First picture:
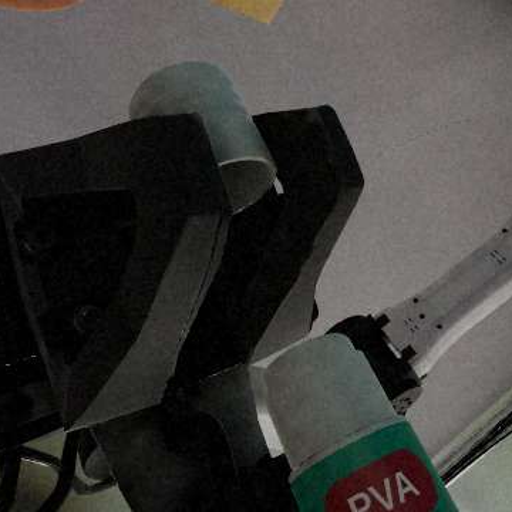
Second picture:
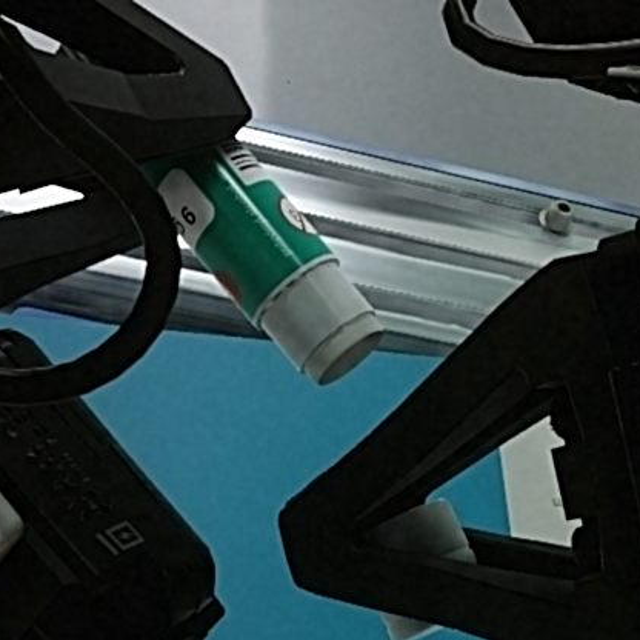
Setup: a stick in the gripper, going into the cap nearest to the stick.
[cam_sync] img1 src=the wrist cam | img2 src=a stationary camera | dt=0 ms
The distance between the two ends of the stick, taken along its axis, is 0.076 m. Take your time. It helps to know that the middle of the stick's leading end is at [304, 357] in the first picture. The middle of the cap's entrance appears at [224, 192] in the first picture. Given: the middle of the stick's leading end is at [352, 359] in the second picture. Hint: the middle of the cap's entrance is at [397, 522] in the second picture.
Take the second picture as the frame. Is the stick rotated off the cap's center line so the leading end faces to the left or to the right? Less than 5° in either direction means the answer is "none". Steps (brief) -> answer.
Leading end at [352, 359]
30 mm back along its center line: [247, 233]
If it were straight, that would be at [281, 211]
The difference has a component of 40.8 px to the left
At about 5.54 px/mm, that's 40.8 / 5.54 = 7.4 mm
Its rear end leans asin(7.4 / 30) = 14° that way, so its leading end points to the right
Answer: Right
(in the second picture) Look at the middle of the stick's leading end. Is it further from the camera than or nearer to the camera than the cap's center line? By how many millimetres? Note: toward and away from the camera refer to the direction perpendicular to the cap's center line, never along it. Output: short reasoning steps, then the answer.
The second picture: leading end at [352, 359], cap at [397, 522]
The first picture: leading end at [304, 357], cap at [224, 192]
Let g be the gap along the axis, d the offset away from the second picture's camera, and s the offset to the right in the second picture
s ≈ 5.1 mm
In the second picture it looks 29.9 mm out along the axis: 0.99 g - 0.12 d = 29.9
In the first picture it looks 0.3 mm across the axis (right is positive): 1.0 d + 0.02 s = 0.3
Solving: g = 30.2 mm, d = 0.2 mm
Answer: 0.2 mm further
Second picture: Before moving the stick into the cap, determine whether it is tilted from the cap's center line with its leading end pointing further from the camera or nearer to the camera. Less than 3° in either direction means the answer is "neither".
neither
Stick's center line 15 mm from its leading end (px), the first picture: [347, 446]
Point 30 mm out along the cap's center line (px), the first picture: [301, 355]
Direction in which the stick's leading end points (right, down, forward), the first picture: [-0.42, -0.76, 0.49]
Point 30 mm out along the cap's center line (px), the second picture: [326, 372]
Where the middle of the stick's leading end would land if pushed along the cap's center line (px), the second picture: [423, 510]
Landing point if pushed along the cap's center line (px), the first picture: [232, 203]
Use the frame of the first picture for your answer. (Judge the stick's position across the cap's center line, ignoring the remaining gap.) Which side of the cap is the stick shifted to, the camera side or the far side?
The far side, 5.1 mm.
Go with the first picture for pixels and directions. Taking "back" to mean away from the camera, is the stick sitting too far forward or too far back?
too far back
